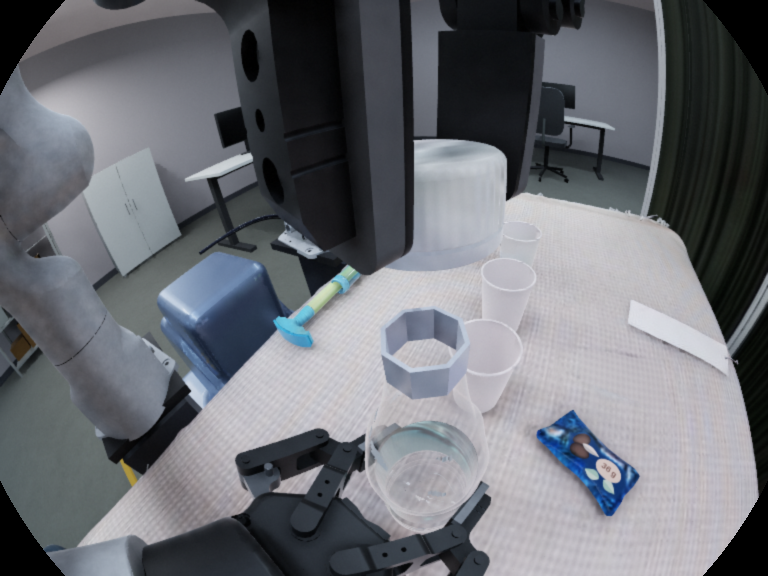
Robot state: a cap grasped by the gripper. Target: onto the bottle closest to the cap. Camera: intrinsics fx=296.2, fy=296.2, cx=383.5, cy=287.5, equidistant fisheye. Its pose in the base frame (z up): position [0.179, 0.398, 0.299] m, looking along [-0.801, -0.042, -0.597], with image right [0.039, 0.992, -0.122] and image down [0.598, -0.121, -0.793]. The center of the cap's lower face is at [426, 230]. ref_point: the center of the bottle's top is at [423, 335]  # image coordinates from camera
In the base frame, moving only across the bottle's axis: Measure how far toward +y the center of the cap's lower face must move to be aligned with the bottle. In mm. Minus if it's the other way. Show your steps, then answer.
Move to the right ≈ -1.9 mm, along [0.12, 0.99, 0.00]
Move away from the viewer ≈ 2.0 mm, along [-0.99, 0.12, 0.00]
y: -1.9 × 0.99 + 2.0 × 0.12 = -1.6 mm
=> -1.6
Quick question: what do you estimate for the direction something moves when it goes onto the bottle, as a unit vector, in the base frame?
[0.00, 0.00, -1.00]
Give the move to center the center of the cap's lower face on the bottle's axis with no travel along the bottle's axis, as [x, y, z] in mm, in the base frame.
[-2.2, -1.7, 0.0]
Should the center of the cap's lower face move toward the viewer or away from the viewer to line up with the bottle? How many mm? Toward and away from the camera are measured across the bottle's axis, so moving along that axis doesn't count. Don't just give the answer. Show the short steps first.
Lower end at [426, 230], bottle at [423, 335]
Gap along the axis ≈ 33.2 mm
Pushed straight on, it lands at [430, 340]
Its miss has a component of 5.2 px toward the viewer
Scale that way ≈ 2.63 px/mm
Offset = 5.2 / 2.63 = 2.0 mm
=> 2.0 mm away
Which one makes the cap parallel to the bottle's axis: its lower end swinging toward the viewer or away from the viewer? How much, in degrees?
1 deg away
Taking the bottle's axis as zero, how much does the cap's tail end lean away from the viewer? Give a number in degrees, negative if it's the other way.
1
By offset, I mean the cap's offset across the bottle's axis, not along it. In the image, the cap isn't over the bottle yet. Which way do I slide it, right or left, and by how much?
Left, 1.9 mm
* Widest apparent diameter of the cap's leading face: 151 px
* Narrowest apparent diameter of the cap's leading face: 67 px
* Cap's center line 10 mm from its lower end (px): [423, 184]
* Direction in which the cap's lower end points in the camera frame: [0.12, 0.81, 0.58]
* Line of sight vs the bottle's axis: 43 deg
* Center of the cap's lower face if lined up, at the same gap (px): [417, 227]
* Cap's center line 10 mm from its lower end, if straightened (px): [423, 184]
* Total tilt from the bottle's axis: 1 deg
